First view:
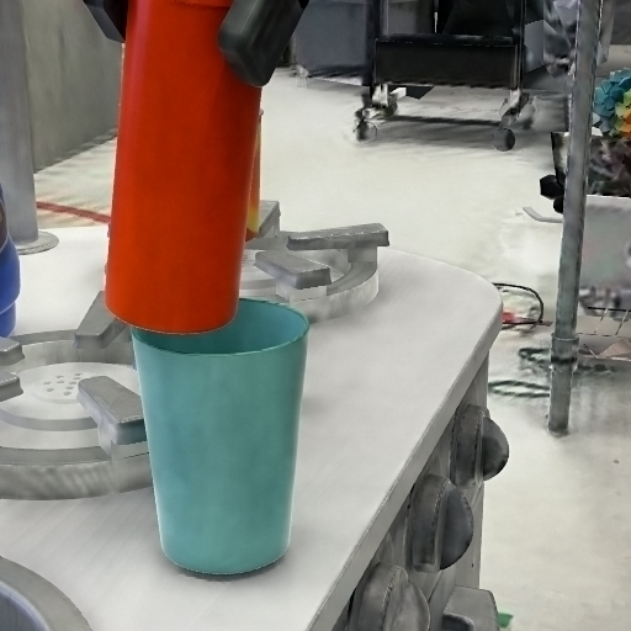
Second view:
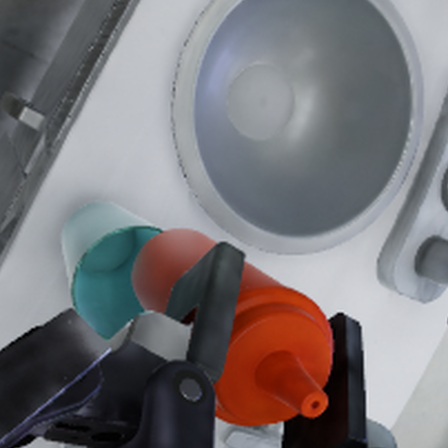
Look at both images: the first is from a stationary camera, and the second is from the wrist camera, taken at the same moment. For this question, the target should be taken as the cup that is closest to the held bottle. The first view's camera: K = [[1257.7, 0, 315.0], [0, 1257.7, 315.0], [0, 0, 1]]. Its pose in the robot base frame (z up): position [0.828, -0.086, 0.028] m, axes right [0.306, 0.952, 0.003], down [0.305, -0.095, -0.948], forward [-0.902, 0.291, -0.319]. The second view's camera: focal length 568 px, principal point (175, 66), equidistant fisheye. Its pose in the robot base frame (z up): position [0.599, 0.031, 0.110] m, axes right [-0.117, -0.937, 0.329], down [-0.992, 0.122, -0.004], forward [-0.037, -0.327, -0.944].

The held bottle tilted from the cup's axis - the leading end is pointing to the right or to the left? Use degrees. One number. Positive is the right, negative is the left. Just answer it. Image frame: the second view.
6
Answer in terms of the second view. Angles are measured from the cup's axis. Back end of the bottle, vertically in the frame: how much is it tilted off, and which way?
6°, up
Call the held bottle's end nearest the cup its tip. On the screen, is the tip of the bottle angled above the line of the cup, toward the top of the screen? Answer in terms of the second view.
No
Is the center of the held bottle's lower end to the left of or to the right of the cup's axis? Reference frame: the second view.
Right
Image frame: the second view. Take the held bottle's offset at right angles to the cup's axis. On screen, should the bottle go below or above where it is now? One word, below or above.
below
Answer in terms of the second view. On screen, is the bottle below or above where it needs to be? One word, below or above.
above
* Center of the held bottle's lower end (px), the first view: (170, 307)
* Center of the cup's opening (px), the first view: (220, 324)
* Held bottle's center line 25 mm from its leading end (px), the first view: (179, 218)
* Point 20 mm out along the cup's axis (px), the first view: (219, 253)
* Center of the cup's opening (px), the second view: (136, 287)
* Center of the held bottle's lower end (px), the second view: (178, 273)
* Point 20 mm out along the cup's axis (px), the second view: (151, 307)
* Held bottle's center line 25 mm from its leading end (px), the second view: (196, 291)
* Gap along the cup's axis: 7.9 mm
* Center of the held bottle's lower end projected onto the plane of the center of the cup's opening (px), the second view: (171, 267)
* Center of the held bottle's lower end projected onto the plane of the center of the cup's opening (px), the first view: (171, 335)
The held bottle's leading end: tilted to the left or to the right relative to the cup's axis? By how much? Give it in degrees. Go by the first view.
7° left
